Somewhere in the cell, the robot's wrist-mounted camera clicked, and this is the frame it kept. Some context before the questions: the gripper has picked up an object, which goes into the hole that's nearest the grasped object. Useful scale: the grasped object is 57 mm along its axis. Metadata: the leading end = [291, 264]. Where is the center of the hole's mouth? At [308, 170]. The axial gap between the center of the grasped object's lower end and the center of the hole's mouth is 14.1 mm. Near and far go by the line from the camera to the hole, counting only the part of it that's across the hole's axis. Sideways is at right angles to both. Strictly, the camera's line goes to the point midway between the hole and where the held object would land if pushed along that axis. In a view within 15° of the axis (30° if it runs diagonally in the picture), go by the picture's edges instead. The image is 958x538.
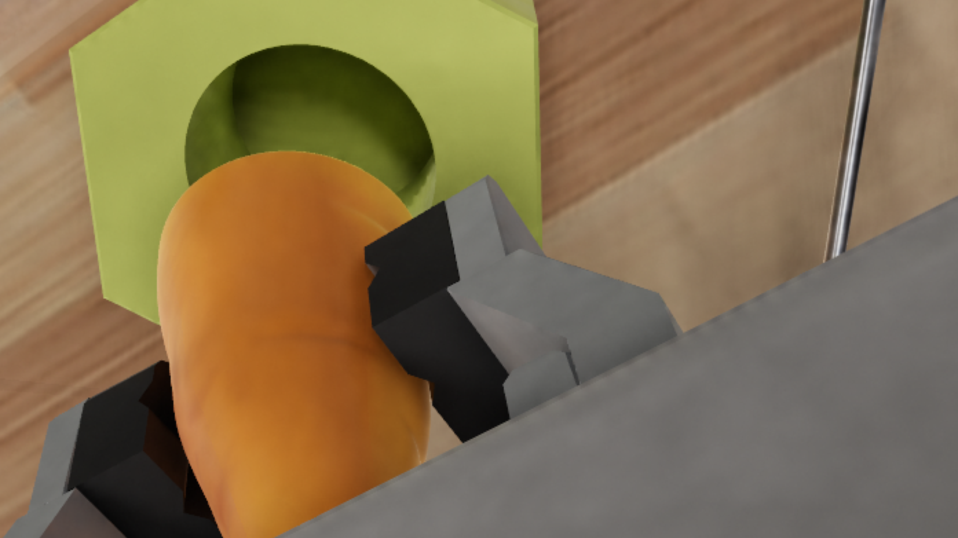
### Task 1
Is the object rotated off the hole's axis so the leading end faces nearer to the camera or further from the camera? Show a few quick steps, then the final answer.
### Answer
Leading end at [291, 264]
30 mm back along its center line: [295, 430]
If it were straight, that would be at [249, 373]
The difference has a component of 40.2 px further from the camera
At about 9.12 px/mm, that's 40.2 / 9.12 = 4.4 mm
Its rear end leans asin(4.4 / 30) = 8° that way, so its leading end points nearer to the camera
So: nearer
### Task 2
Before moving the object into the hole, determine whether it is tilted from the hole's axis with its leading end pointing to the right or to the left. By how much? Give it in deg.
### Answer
12° left
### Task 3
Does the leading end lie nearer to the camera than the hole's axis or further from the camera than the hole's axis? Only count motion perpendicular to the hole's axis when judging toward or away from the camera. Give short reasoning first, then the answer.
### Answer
Leading end at [291, 264], hole at [308, 170]
Gap along the axis ≈ 14.1 mm
Pushed straight in, it lands at [306, 226]
Its miss has a component of 52.5 px further from the camera
Scale that way ≈ 7.46 px/mm
Offset = 52.5 / 7.46 = 7.0 mm
So: further
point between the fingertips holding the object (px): [302, 336]
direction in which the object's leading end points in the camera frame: [-0.04, -0.54, 0.84]
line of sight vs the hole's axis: 18°
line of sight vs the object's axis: 33°
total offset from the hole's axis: 7.5 mm
